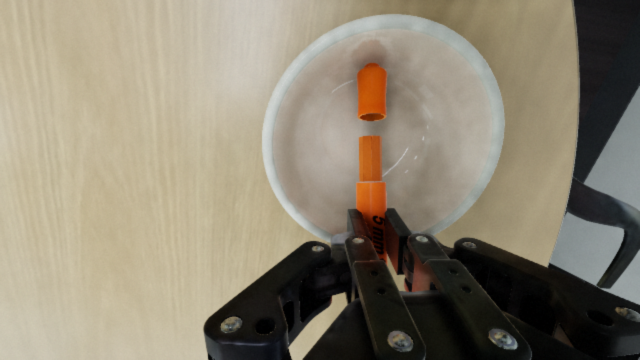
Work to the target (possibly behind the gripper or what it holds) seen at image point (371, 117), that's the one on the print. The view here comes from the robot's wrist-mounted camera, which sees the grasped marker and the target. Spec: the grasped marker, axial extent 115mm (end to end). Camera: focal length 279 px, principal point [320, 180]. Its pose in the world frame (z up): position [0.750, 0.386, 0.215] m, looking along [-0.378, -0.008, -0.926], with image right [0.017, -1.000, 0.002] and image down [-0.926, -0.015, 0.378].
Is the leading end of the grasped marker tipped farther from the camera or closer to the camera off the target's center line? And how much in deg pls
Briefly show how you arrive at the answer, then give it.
If it were straight, the grasped marker would be seen about 77° from end-on
It's seen about 82° from end-on
Its back end leans 82 - 77 = 5° farther from the camera, so its leading end points closer to the camera
Answer: closer, 5°

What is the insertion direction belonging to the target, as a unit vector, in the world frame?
[0.90, 0.00, -0.45]

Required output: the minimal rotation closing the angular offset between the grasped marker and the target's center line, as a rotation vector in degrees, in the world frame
[-1, 5, -2]

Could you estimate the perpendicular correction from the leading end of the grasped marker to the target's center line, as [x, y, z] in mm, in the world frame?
[-2.0, -1.9, -4.1]

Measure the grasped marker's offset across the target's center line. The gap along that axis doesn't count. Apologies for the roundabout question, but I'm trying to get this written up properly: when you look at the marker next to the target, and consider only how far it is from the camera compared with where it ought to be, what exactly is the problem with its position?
It's too close to the camera

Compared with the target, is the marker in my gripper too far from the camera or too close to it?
It's too close to the camera.

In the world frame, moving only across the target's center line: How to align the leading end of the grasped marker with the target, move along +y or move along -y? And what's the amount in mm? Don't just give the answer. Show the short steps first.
Move right ≈ 1.0 mm, along [0.08, -0.98, 0.17]
Move farther from the camera ≈ 4.9 mm, along [-0.44, -0.19, -0.88]
y: 1.0 × -0.98 + 4.9 × -0.19 = -1.9 mm
Answer: -y, 1.9 mm

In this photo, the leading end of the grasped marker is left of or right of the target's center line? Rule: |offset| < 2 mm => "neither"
neither

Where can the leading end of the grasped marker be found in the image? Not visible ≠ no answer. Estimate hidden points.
[370, 137]

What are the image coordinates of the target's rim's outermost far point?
[371, 120]

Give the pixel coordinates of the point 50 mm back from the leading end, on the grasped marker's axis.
[371, 220]

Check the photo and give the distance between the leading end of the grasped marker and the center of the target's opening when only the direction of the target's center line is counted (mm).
13.5 mm

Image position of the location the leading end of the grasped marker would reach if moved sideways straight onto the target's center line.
[371, 138]

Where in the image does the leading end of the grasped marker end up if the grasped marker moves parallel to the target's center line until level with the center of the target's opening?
[370, 114]
